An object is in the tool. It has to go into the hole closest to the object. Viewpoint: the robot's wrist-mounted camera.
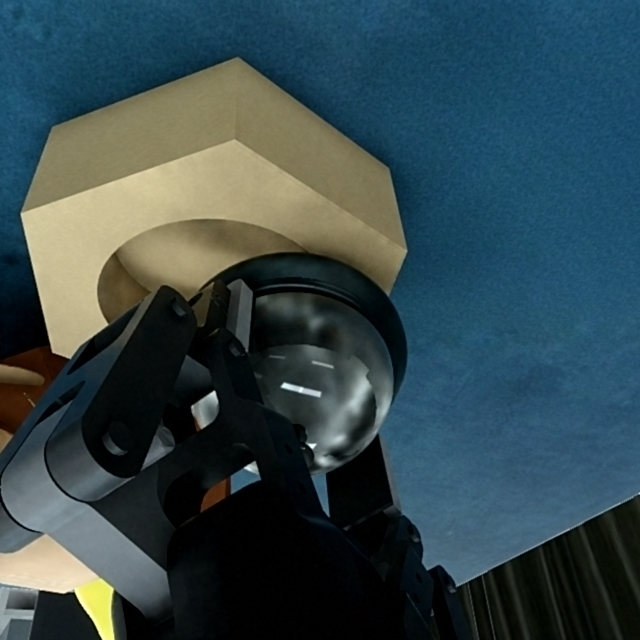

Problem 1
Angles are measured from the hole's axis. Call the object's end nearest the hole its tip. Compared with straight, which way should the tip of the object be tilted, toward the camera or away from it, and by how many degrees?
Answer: Toward the camera, 22°

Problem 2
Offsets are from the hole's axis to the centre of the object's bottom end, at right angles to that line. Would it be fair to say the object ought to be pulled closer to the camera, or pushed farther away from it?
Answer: pulled

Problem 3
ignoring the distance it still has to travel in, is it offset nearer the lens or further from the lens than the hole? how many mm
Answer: further from the lens, 4.8 mm

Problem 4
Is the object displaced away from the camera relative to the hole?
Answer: Yes

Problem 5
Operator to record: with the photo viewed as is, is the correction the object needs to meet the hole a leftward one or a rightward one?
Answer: Leftward
